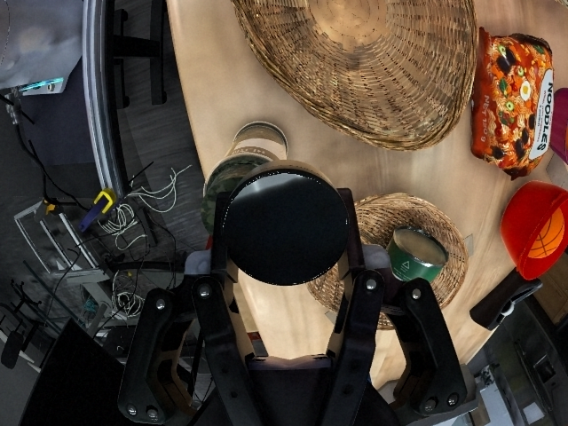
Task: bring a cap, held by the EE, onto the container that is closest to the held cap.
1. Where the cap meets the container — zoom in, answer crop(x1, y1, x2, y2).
crop(140, 120, 410, 390)
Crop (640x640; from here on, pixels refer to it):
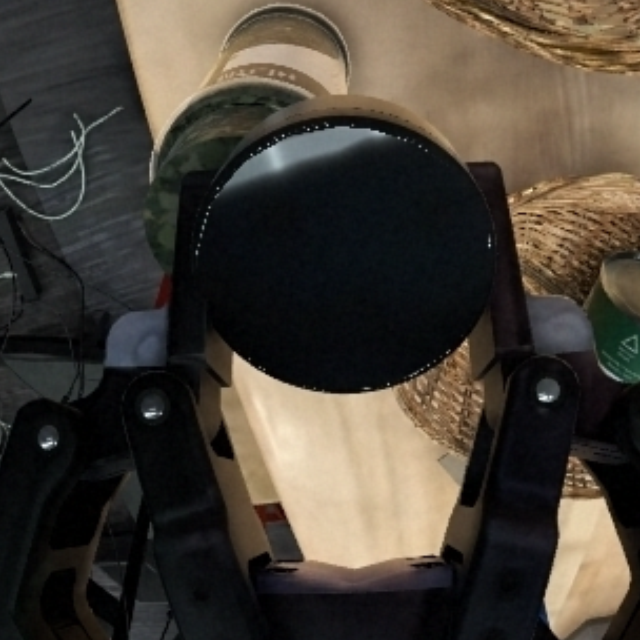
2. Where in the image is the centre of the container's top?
[243, 231]
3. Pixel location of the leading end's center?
[344, 226]
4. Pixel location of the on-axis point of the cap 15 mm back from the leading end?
[344, 260]
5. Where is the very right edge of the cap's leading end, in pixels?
[472, 242]
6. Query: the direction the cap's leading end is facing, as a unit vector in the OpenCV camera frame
[0.01, -0.36, 0.93]
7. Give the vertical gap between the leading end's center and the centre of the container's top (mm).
5.5 mm
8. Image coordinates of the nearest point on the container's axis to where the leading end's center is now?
[239, 246]
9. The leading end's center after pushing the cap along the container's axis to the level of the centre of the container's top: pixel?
[343, 211]
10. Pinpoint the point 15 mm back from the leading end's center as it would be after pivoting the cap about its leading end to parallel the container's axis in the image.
[346, 273]
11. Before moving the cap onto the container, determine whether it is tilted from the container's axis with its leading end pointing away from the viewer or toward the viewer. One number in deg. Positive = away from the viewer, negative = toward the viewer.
9.2
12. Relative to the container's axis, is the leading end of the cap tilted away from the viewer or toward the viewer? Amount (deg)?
away, 9.2°
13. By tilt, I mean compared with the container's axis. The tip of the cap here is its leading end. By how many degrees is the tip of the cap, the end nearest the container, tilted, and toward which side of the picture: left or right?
2.5° to the right
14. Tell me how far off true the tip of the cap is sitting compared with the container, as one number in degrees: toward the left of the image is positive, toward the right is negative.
-2.5°
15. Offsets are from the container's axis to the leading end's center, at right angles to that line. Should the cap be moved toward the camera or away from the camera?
away from the camera
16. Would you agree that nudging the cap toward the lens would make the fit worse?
Yes
